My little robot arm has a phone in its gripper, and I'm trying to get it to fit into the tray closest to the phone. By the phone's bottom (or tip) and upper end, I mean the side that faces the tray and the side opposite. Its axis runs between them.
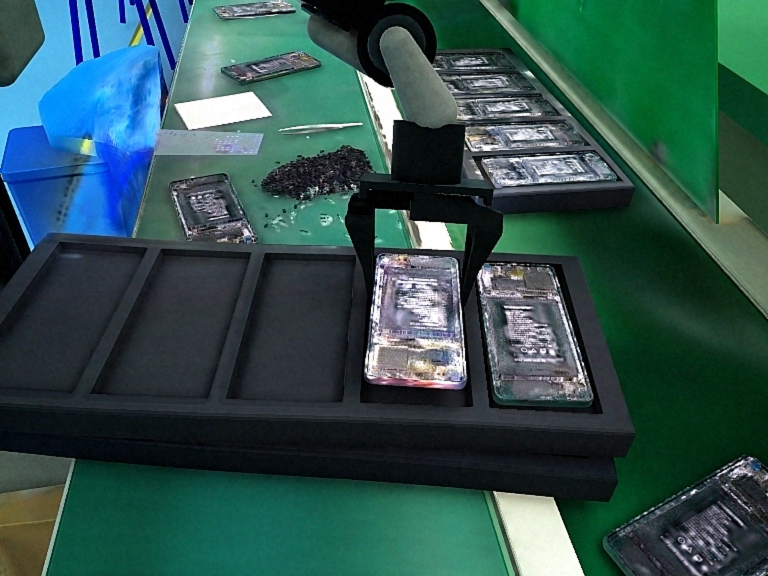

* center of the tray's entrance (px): [415, 322]
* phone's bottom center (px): [416, 316]
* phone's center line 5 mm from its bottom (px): [416, 311]
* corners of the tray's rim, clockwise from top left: [369, 255], [459, 260], [474, 408], [358, 402]
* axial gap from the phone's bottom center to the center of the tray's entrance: 7 mm
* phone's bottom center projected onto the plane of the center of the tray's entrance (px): [415, 322]
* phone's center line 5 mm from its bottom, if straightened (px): [416, 311]

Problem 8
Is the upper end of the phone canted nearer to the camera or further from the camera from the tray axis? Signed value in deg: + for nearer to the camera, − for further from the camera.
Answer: -4

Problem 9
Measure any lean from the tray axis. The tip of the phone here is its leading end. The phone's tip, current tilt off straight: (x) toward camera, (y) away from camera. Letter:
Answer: x

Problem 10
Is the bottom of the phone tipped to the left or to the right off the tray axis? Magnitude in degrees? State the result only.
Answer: 0 deg

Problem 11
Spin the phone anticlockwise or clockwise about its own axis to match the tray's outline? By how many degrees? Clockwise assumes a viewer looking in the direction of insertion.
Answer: 1 deg anticlockwise

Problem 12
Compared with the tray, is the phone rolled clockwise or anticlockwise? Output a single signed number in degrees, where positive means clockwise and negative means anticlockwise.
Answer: 1

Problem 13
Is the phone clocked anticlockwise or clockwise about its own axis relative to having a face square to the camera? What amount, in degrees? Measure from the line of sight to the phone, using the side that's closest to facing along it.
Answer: 3 deg anticlockwise
